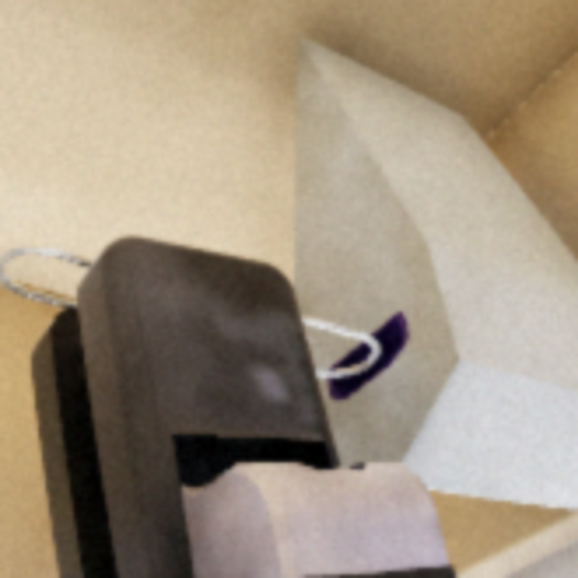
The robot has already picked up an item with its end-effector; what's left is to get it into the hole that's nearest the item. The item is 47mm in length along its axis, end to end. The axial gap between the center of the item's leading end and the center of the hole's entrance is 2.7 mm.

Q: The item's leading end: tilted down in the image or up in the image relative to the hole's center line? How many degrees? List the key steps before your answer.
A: Leading end at (371, 364)
30 mm back along its center line: (152, 300)
If it were straight, that would be at (152, 304)
The difference has a component of 3.7 px up in the image
At about 9.51 px/mm, that's 3.7 / 9.51 = 0.4 mm
Its rear end leans asin(0.4 / 30) = 1° that way, so its leading end points down in the image
=> down, 1°
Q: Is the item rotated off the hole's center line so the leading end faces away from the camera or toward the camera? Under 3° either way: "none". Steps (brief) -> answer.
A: If it were straight, the item would be seen about 52° from end-on
It's seen about 52° from end-on
Its rear end leans 52 - 52 = 0°
=> none
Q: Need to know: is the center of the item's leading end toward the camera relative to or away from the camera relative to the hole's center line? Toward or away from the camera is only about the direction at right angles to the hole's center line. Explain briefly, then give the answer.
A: Leading end at (371, 364), hole at (366, 360)
Gap along the axis ≈ 2.7 mm
Pushed straight in, it lands at (387, 368)
Its miss has a component of 22.1 px toward the camera
Scale that way ≈ 4.94 px/mm
Offset = 22.1 / 4.94 = 4.5 mm
=> toward
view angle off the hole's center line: 52°
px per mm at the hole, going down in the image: 7.8
